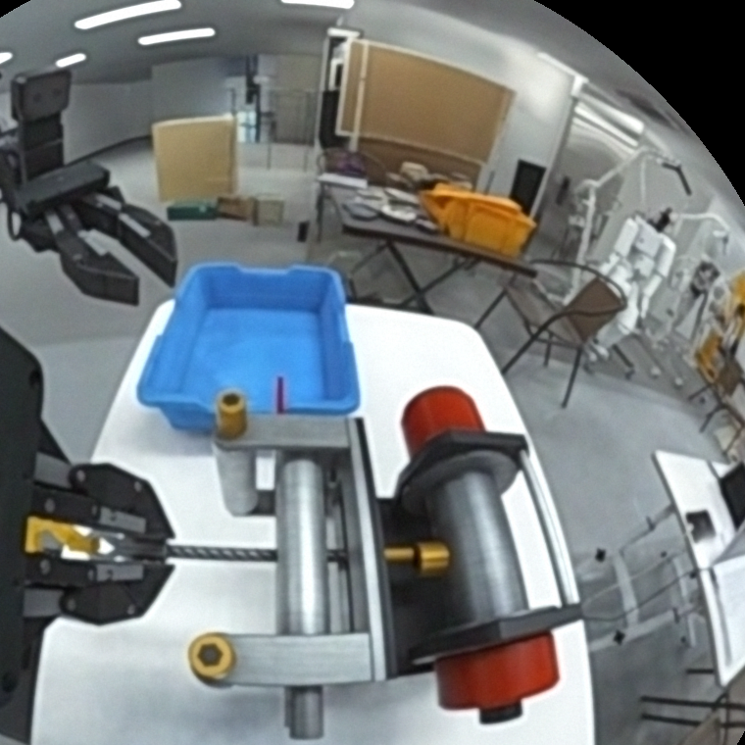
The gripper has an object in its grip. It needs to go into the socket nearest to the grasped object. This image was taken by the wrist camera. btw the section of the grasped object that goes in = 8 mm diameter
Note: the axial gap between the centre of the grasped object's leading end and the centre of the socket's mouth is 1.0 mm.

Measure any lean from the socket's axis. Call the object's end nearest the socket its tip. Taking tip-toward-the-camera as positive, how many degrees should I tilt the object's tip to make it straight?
3 degrees
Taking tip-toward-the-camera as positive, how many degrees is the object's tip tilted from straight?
-3 degrees
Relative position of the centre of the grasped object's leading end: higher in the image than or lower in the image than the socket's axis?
Higher
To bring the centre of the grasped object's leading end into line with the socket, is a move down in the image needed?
Yes
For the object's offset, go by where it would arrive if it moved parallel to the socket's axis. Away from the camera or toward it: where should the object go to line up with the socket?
Toward it
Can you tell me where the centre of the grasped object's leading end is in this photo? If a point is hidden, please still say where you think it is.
[411, 554]
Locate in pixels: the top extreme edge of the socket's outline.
[415, 552]
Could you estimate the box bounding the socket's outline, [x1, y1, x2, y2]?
[412, 552, 418, 568]
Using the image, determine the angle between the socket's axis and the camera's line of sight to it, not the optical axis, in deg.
67 deg
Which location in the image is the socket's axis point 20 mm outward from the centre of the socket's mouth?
[383, 561]
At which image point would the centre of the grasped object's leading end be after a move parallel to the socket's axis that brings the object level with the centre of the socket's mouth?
[412, 554]
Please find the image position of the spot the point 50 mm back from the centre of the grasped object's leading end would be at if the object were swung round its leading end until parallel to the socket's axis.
[329, 556]
